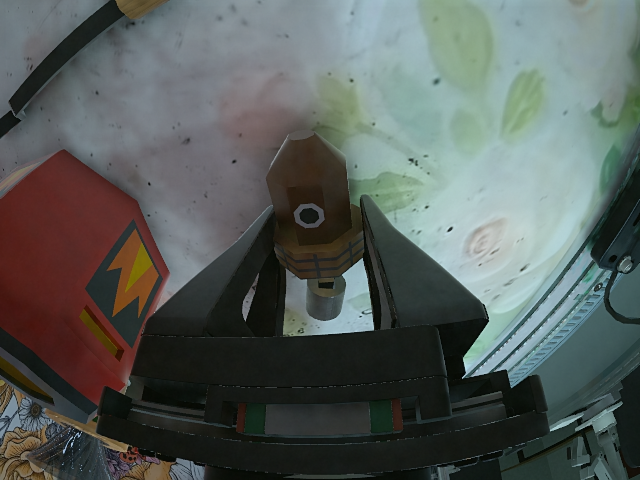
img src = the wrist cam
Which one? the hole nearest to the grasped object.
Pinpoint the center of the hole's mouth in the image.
[326, 282]
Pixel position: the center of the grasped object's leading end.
[326, 277]
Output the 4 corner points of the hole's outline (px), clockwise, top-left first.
[318, 275], [334, 276], [335, 289], [318, 288]
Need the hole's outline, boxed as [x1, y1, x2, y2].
[318, 275, 335, 289]
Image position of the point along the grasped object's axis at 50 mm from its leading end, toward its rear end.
[310, 185]
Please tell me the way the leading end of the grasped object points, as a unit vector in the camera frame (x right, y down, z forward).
[0.14, 0.75, 0.64]
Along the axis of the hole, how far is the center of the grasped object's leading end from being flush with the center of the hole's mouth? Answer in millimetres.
1.5 mm
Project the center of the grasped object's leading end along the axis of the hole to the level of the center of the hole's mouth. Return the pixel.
[326, 279]
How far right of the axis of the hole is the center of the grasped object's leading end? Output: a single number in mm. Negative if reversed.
-0.3
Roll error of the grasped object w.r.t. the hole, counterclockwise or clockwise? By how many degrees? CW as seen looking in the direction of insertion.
Clockwise, 2°
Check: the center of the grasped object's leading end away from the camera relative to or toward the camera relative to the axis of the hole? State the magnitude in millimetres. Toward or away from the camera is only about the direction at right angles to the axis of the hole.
Away, 2.0 mm
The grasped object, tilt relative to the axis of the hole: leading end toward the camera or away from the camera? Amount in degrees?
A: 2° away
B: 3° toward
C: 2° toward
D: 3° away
D
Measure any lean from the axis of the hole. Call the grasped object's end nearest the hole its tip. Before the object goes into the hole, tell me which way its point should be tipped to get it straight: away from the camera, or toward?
Toward
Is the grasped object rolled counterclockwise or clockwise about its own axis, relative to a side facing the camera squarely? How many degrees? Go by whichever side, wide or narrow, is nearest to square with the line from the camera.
Clockwise, 9°
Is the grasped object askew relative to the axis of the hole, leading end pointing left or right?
Right
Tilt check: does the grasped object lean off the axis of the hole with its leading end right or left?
Right
